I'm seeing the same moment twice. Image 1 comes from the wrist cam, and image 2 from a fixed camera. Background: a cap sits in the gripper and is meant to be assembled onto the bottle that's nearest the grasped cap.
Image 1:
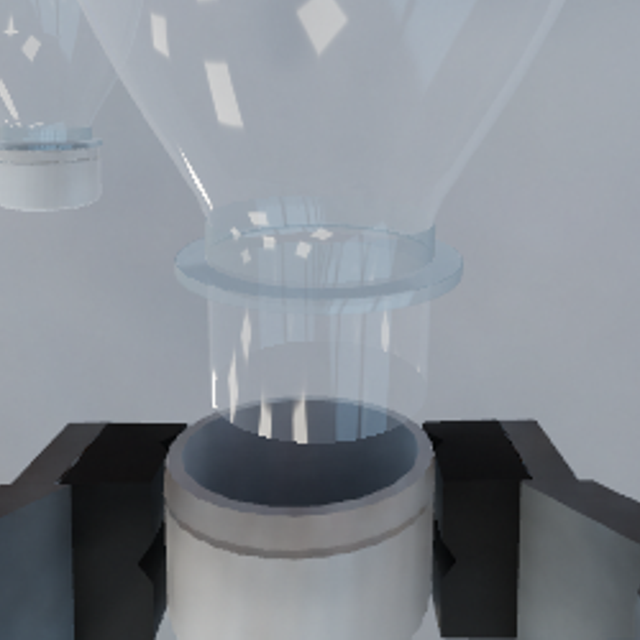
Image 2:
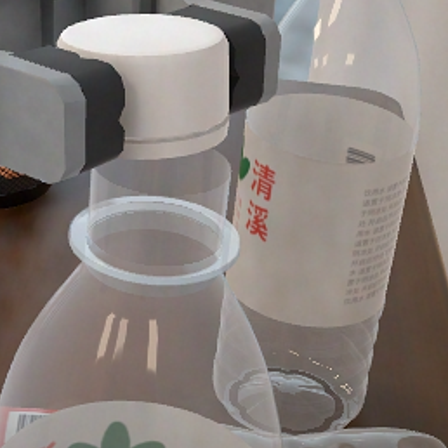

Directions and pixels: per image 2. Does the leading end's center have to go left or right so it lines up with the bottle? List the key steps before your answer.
Leading end at (143, 131), bottle at (155, 231)
Gap along the axis ≈ 20.5 mm
Pushed straight on, it lands at (135, 228)
Its miss has a component of 19.4 px left
Scale that way ≈ 5.21 px/mm
Offset = 19.4 / 5.21 = 3.7 mm
So: right
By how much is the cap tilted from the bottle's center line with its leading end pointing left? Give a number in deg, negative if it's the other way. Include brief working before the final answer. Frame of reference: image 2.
Leading end at (143, 131)
10 mm back along its center line: (143, 78)
If it were straight, that would be at (148, 79)
The difference has a component of 5.1 px left
At about 5.56 px/mm, that's 5.1 / 5.56 = 0.9 mm
Its tail end leans asin(0.9 / 10) = 5° that way, so its leading end points right
So: -5
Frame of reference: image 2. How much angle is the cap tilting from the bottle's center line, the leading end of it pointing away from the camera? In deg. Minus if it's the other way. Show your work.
If it were straight, the cap would be seen about 66° from end-on
It's seen about 71° from end-on
Its tail end leans 71 - 66 = 5° away from the camera, so its leading end points toward the camera
So: -5
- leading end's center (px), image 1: (302, 443)
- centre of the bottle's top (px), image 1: (321, 269)
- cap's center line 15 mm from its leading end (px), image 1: (301, 568)
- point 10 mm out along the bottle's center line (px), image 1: (320, 348)
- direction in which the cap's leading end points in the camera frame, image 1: [0.01, -1.00, -0.03]
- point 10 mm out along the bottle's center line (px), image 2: (159, 185)
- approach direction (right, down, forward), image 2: [-0.10, 0.86, 0.51]
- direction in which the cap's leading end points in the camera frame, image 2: [-0.01, 0.90, 0.43]
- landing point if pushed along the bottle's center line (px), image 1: (303, 277)
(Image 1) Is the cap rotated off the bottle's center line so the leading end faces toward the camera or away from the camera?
away
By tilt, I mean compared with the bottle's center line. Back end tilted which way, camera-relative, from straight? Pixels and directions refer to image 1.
Toward the camera.
